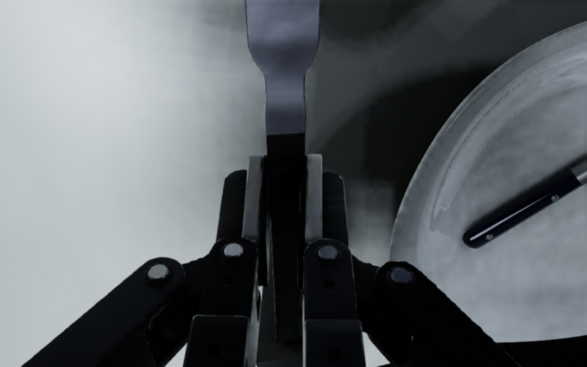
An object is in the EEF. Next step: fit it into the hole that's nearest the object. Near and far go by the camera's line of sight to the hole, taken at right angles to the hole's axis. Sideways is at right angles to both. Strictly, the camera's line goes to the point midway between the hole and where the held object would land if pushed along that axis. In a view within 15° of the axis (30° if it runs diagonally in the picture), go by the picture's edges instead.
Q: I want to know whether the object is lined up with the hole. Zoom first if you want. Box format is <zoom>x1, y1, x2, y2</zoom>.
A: <zoom>250, 267, 350, 367</zoom>
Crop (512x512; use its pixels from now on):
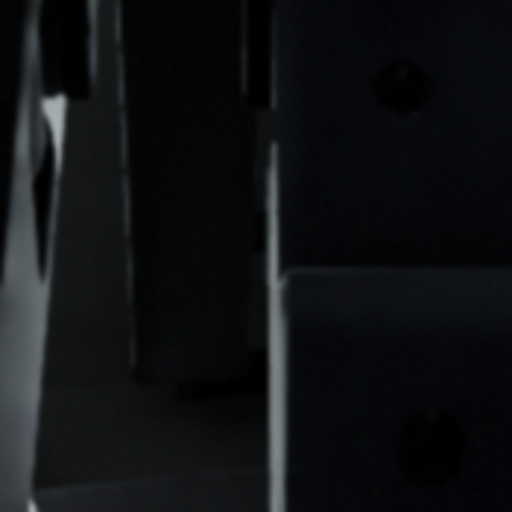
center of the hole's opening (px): (236, 373)
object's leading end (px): (190, 376)
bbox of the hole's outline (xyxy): [175, 345, 297, 402]
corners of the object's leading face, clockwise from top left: (133, 367), (245, 357), (248, 385), (135, 395)
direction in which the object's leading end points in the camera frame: [0.00, 0.75, 0.67]
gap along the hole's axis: 1.6 mm
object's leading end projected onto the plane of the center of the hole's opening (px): (195, 386)
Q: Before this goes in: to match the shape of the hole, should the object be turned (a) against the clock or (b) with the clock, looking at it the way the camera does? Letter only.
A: b
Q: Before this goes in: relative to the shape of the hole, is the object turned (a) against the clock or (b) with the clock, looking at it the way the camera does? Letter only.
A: a
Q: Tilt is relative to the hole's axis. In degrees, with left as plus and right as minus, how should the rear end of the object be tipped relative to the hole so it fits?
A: +14°
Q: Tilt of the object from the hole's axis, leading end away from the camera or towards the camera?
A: away
